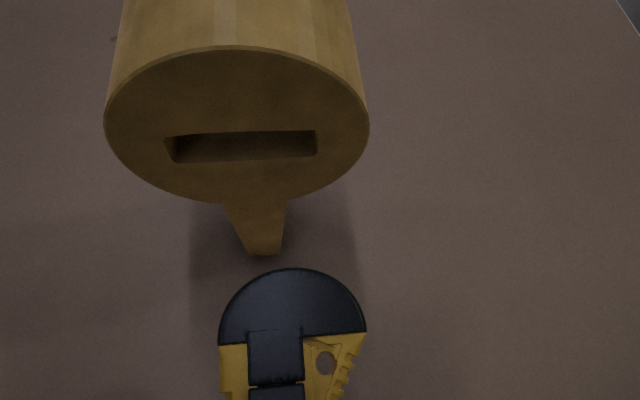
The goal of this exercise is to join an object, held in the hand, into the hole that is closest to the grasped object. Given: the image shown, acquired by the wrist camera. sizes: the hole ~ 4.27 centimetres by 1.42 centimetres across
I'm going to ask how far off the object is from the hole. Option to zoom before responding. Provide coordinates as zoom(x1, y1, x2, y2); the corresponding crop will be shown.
zoom(60, 30, 430, 400)
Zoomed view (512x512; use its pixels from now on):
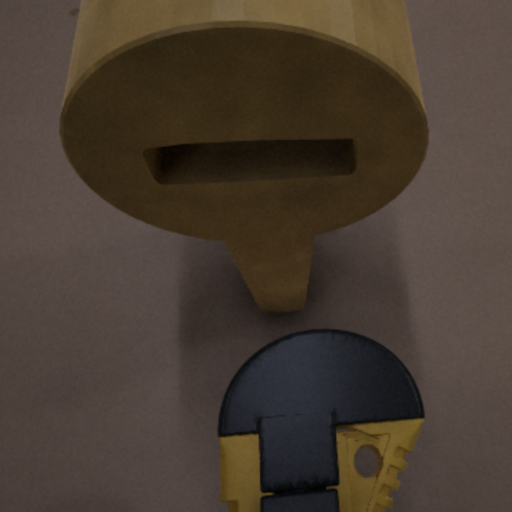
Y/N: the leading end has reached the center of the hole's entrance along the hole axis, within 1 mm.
No
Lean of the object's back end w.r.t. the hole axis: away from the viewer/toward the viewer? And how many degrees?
6 degrees away
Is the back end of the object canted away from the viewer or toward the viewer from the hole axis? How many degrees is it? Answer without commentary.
6 degrees away
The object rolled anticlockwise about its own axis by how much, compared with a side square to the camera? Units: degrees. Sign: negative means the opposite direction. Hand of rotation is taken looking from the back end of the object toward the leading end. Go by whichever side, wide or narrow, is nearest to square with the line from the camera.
-1
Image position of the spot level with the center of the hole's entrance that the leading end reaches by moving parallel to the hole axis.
(308, 199)
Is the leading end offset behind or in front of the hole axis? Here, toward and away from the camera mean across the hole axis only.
Behind
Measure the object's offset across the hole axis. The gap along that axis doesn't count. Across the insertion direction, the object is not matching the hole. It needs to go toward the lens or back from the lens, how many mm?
Toward the lens, 15.2 mm.
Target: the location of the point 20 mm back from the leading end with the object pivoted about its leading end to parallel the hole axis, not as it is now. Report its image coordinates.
(322, 433)
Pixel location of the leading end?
(316, 332)
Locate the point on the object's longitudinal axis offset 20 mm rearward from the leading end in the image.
(323, 434)
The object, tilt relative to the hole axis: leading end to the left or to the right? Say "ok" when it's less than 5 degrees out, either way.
ok
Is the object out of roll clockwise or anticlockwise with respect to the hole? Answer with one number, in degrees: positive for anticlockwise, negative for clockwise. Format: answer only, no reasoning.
-1
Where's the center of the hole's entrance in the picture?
(254, 161)
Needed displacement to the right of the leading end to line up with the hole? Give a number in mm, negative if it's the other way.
-11.4
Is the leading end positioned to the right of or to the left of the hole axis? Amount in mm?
11.4 mm right
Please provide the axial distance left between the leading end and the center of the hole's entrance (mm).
32.4
